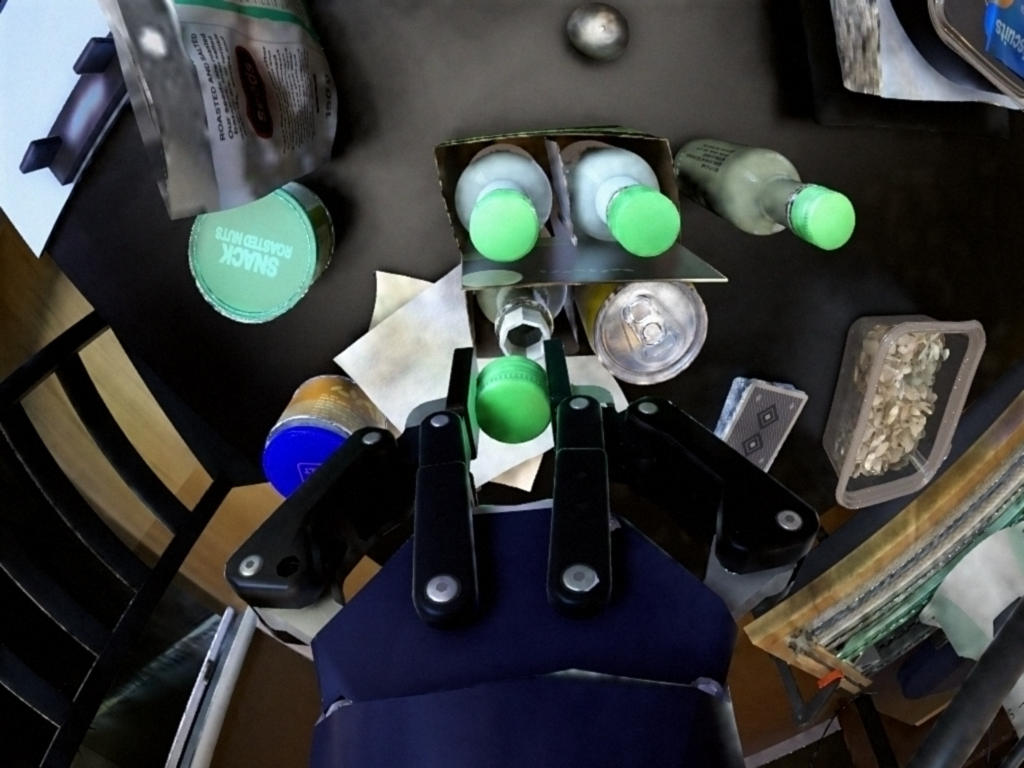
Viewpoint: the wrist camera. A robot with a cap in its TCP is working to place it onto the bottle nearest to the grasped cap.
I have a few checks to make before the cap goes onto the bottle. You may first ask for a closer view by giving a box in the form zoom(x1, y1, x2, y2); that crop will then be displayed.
zoom(440, 280, 590, 430)
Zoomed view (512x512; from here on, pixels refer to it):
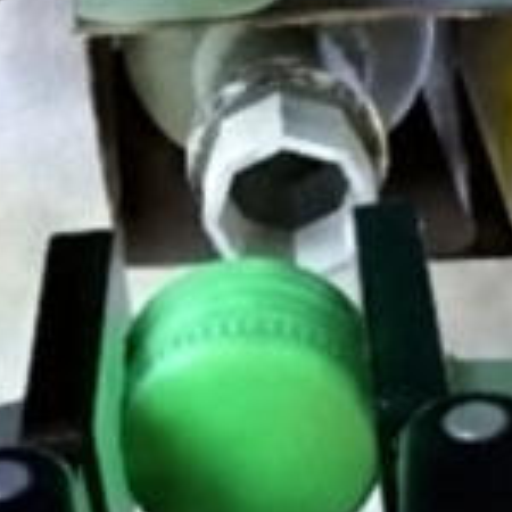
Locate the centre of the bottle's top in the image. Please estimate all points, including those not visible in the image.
(291, 214)
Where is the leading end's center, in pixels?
(249, 364)
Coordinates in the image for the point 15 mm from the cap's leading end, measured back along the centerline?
(251, 445)
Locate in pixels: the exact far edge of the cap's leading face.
(255, 469)
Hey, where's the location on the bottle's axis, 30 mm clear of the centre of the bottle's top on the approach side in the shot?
(300, 338)
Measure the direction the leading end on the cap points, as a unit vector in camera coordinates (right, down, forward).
[-0.01, -0.50, 0.87]
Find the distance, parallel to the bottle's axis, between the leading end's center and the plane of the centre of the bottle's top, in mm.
35.0 mm
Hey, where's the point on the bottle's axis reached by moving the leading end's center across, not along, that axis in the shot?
(302, 362)
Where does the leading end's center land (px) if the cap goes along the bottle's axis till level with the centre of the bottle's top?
(246, 216)
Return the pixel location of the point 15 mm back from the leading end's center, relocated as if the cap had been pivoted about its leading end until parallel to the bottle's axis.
(251, 444)
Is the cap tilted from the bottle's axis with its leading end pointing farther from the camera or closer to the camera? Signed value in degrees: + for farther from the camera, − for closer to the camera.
0
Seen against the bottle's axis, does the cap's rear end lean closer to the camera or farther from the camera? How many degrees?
0°
